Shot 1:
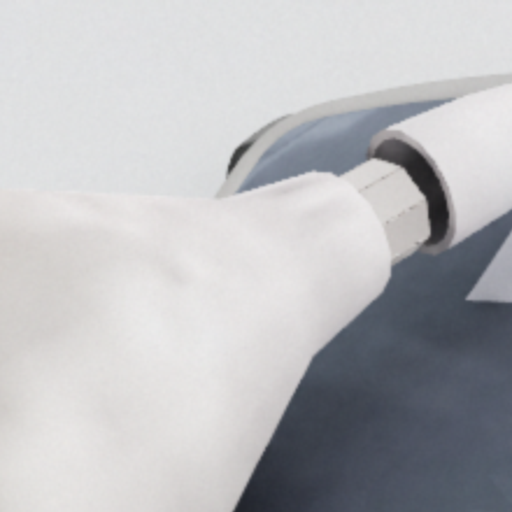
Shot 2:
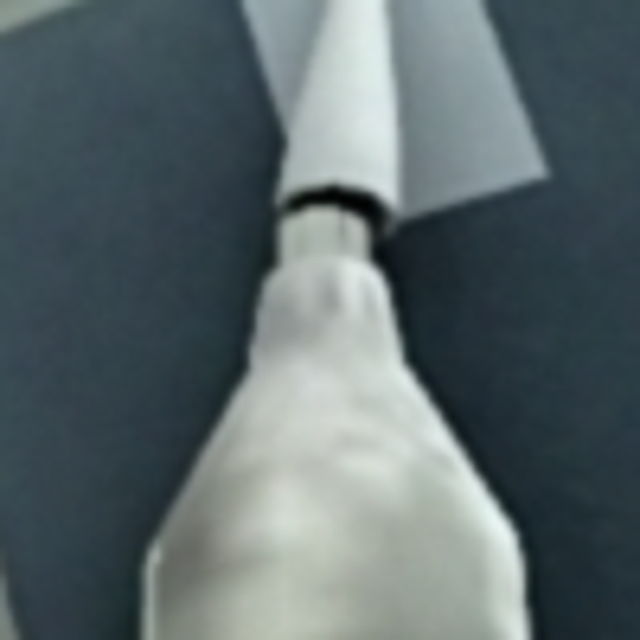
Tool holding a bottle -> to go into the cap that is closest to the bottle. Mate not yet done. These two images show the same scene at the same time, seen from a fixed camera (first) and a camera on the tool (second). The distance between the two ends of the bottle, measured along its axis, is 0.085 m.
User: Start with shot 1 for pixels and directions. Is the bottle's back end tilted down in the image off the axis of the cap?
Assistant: Yes
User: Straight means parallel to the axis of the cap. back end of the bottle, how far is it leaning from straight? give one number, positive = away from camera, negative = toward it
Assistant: -6°
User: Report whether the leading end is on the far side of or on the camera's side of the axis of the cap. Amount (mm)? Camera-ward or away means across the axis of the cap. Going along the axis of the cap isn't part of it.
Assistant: 2.2 mm to the far side
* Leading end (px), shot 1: [393, 206]
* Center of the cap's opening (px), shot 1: [410, 192]
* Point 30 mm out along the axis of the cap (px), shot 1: [199, 300]
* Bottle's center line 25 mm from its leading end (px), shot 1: [234, 296]
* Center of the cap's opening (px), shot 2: [336, 217]
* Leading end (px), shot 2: [322, 232]
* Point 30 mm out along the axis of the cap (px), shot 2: [317, 424]
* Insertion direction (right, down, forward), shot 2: [0.12, -0.86, 0.50]
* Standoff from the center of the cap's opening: 1.5 mm
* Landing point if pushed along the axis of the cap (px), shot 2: [323, 222]
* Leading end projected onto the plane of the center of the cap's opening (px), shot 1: [403, 201]
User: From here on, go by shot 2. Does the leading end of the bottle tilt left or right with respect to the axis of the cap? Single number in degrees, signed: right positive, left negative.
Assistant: -6
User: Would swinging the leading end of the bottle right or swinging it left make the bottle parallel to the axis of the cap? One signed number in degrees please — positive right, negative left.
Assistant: 6
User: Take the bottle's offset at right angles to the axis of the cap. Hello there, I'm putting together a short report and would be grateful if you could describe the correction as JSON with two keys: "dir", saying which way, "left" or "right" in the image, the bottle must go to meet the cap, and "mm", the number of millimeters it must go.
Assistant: {"dir": "right", "mm": 1.6}
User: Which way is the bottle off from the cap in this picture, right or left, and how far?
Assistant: Left, 1.6 mm
